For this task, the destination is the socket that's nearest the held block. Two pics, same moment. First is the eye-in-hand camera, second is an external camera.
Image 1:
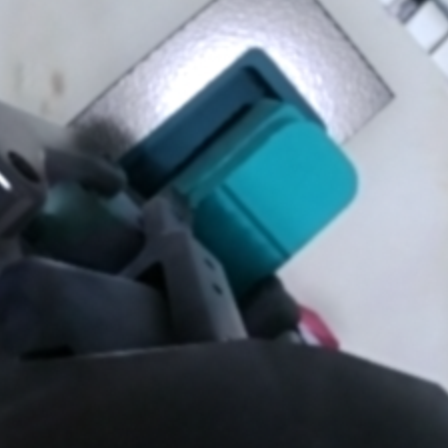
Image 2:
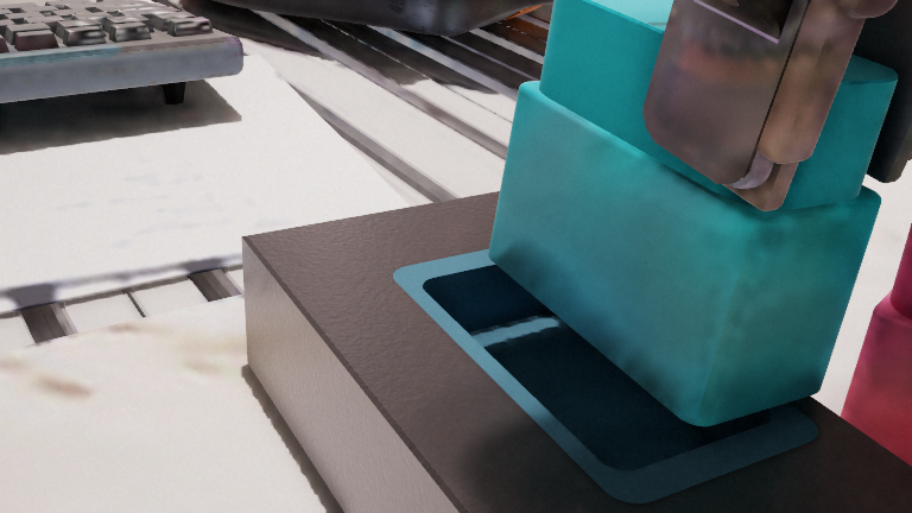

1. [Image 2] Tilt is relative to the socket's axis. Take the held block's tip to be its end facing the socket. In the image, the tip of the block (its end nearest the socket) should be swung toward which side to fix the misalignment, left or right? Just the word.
right

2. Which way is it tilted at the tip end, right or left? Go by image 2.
left

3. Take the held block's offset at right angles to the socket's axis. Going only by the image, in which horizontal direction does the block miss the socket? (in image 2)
Rightward

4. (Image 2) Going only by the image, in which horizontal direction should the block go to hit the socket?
Leftward

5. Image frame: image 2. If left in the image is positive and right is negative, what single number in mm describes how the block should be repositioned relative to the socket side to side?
+10 mm

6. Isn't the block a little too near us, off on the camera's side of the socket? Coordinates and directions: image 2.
No

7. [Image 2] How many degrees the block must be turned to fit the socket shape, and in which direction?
2° clockwise

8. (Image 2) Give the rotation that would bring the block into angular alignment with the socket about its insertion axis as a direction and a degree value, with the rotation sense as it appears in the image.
clockwise 2 deg

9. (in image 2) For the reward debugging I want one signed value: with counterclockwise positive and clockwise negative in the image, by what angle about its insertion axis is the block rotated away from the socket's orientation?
2°
